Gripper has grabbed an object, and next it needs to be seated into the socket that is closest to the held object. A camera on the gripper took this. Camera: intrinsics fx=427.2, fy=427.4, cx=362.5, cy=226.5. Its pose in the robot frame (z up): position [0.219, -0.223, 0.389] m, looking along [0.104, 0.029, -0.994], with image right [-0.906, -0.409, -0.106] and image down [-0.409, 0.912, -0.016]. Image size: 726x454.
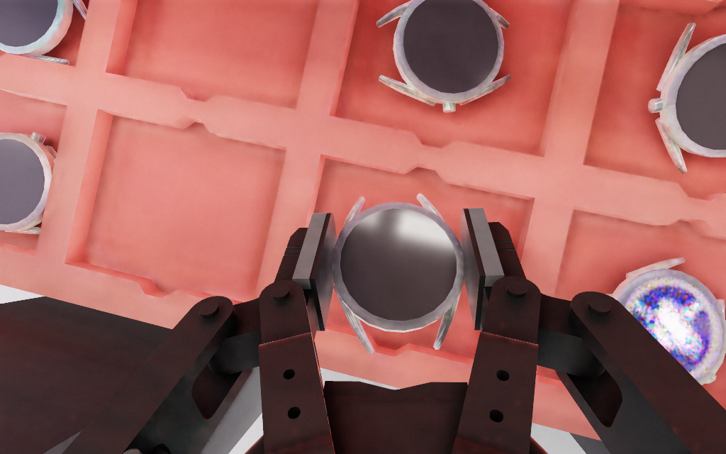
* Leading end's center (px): (396, 270)
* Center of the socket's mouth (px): (406, 259)
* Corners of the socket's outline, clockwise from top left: (322, 143), (538, 186), (494, 381), (282, 327)
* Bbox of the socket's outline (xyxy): [282, 143, 538, 381]
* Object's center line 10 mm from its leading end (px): (398, 262)
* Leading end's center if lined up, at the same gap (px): (406, 263)
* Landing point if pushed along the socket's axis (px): (398, 265)
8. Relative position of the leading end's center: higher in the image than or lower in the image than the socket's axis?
Lower
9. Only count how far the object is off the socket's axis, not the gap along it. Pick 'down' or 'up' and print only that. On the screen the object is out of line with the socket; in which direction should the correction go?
up
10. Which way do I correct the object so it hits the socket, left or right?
right
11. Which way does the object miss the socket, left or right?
left
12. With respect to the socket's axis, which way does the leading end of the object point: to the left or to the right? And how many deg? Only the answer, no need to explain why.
Left, 5°
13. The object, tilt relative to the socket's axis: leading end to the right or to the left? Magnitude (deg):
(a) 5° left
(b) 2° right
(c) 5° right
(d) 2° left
a
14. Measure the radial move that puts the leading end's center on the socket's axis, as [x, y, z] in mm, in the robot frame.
[-2.2, -3.6, 0.0]
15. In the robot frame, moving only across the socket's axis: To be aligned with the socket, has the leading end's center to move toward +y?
No
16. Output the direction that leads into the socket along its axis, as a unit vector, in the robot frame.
[0.00, 0.00, -1.00]
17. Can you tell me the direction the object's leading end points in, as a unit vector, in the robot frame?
[-0.06, 0.35, -0.93]
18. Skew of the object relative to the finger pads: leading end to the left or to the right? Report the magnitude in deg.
Left, 6°
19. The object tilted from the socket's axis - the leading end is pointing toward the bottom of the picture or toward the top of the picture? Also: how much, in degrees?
Down, 20°
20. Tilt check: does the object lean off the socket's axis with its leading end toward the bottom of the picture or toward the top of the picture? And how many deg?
Down, 20°
